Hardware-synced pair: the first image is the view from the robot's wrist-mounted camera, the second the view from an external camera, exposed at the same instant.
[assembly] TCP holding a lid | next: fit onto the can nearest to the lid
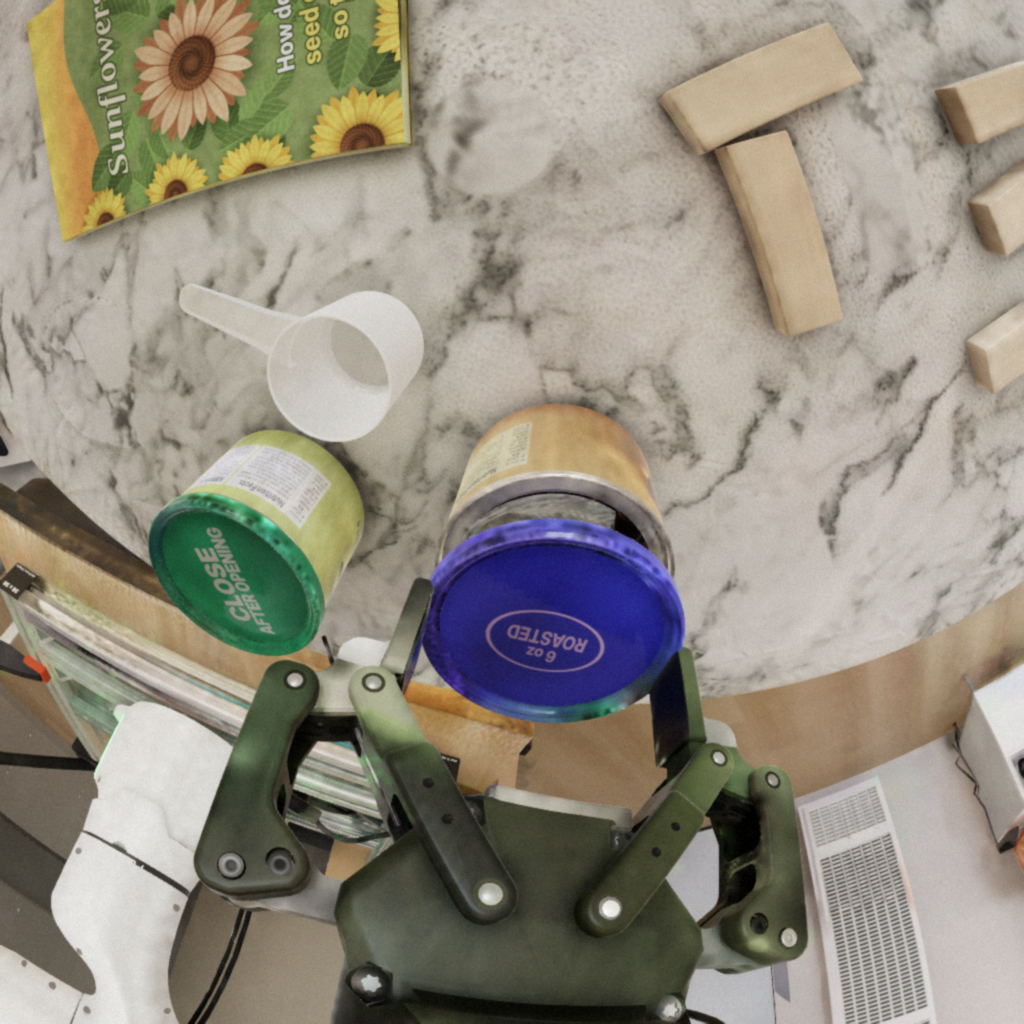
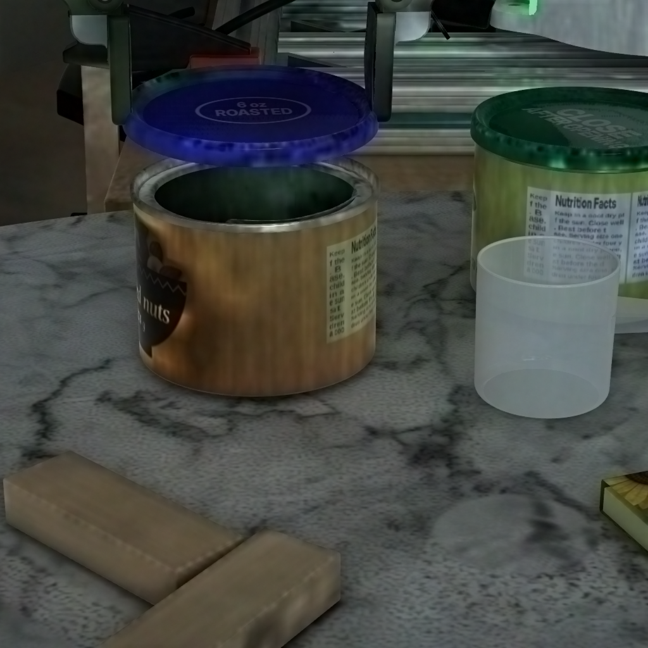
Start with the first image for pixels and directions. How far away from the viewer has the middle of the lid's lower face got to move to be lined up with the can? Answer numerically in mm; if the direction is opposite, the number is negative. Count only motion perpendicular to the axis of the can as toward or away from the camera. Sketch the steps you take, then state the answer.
The first image: leading end at (551, 629), can at (554, 580)
The second image: leading end at (250, 123), can at (255, 182)
Let g be the gap along the axis, d the offset away from the first image's camera, and s the offset to the right in the first image
s ≈ -0.3 mm
In the first image it looks 16.2 mm out along the axis: 0.66 g + 0.75 d = 16.2
In the second image it looks 20.0 mm out along the axis: 0.95 g + 0.3 d - 0.11 s = 20.0
Solving: g = 19.7 mm, d = 4.3 mm
Answer: -4.3
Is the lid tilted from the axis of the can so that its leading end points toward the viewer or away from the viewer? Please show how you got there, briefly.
Leading end at (551, 629)
10 mm back along its center line: (550, 651)
If it were straight, that would be at (550, 652)
The difference has a component of 0.9 px toward the viewer
At about 2.06 px/mm, that's 0.9 / 2.06 = 0.4 mm
Its rear end leans asin(0.4 / 10) = 2° that way, so its leading end points away from the viewer
Answer: Away
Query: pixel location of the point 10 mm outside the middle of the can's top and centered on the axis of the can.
(553, 600)
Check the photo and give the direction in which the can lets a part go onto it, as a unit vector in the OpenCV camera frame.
[0.09, -0.55, 0.83]
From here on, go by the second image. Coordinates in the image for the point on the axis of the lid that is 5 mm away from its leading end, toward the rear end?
(250, 109)
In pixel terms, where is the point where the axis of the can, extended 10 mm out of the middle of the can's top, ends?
(254, 154)
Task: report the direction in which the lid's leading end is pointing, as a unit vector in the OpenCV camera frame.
[-0.02, 0.90, 0.43]
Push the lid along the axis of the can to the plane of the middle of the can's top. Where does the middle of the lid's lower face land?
(251, 178)
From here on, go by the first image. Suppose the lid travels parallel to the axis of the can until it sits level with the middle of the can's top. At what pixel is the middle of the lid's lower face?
(553, 589)
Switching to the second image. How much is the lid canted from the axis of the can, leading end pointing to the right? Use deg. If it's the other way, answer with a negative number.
-1
